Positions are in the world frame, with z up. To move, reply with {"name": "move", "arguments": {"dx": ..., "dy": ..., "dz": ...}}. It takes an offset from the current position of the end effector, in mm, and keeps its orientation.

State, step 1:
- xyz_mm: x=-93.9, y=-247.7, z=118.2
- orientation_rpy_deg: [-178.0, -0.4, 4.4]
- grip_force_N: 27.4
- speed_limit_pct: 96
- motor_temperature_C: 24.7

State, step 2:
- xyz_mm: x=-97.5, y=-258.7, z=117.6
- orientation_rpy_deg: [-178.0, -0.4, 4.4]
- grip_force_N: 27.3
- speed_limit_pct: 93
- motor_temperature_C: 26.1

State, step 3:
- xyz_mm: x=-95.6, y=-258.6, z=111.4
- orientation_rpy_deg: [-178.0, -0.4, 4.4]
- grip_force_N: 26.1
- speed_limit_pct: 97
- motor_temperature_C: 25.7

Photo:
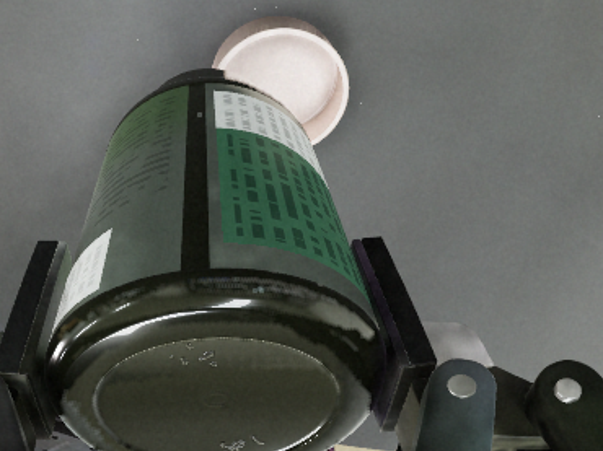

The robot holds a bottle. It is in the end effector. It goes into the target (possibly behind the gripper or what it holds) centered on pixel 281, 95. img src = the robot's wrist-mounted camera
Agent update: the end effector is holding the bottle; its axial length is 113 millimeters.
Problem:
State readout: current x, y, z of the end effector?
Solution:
x=-95.6, y=-258.6, z=111.4
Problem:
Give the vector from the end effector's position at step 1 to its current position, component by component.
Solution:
x=-1.7, y=-10.9, z=-6.8
